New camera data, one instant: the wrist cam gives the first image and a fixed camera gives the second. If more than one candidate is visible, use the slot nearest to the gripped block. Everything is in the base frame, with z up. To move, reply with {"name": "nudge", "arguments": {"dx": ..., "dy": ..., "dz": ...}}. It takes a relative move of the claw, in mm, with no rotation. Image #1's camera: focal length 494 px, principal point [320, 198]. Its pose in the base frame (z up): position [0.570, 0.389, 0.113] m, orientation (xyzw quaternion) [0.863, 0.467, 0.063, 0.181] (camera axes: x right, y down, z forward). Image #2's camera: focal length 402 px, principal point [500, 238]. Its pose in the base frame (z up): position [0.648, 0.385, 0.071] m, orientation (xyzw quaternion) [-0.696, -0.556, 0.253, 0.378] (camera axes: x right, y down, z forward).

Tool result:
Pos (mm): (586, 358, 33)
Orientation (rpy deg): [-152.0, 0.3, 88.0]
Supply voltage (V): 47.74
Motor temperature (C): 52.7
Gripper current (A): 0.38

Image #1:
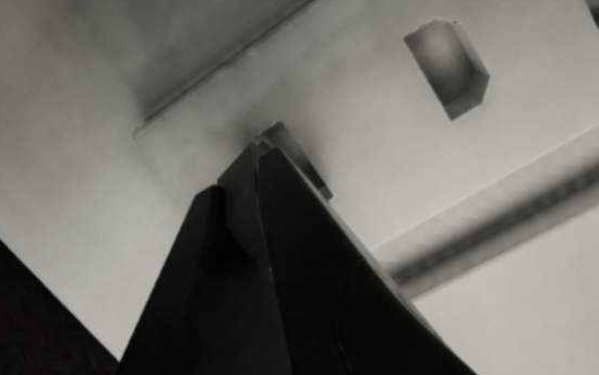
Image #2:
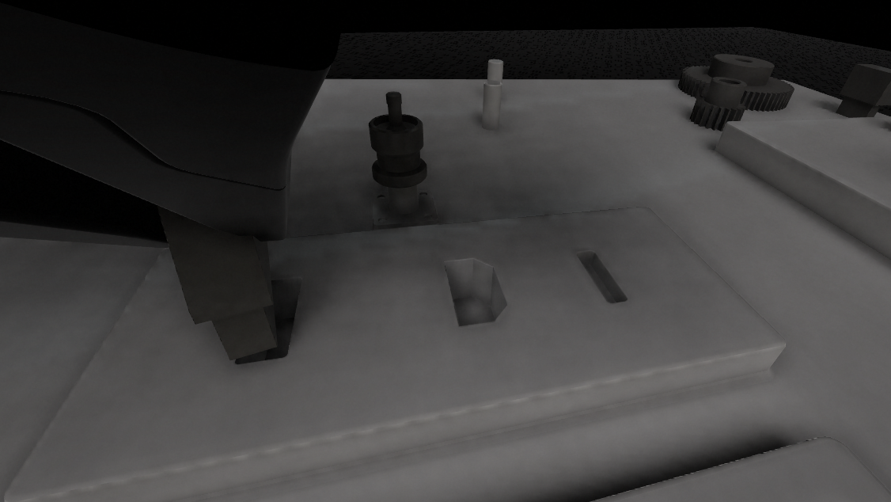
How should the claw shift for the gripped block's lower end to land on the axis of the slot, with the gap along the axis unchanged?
{"name": "nudge", "arguments": {"dx": -1, "dy": 2, "dz": 0}}
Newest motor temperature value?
52.7 C
